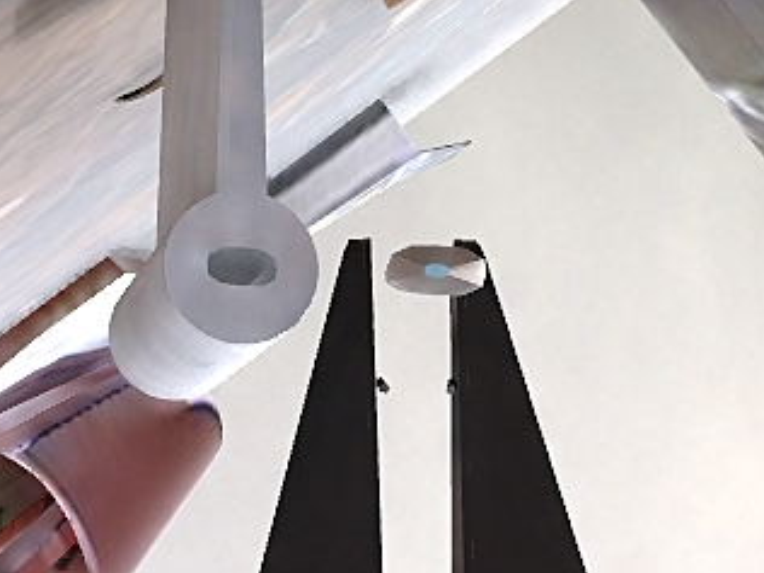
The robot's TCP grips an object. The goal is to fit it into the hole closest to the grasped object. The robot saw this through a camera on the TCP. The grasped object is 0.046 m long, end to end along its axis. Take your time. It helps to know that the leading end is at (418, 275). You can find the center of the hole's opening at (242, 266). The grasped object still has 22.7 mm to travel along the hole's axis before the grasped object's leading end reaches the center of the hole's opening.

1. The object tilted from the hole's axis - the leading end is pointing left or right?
Right
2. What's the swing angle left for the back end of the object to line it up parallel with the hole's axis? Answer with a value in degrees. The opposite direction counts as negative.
-15
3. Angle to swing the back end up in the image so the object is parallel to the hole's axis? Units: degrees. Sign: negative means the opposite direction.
11
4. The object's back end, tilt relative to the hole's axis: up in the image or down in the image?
Down
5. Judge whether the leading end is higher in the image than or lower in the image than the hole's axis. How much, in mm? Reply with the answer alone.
Lower, 4.7 mm
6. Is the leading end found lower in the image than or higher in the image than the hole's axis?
Lower
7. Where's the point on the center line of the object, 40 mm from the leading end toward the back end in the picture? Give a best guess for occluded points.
(431, 268)
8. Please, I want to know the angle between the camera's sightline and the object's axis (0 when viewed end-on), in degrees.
1 degree
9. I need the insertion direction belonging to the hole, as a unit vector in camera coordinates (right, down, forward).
[-0.31, 0.23, 0.92]
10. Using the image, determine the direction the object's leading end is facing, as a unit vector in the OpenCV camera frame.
[-0.04, 0.05, 1.00]
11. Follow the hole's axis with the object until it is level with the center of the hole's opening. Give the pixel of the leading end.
(337, 330)
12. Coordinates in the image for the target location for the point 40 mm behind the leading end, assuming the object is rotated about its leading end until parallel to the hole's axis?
(653, 117)
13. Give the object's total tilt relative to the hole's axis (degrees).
19 degrees
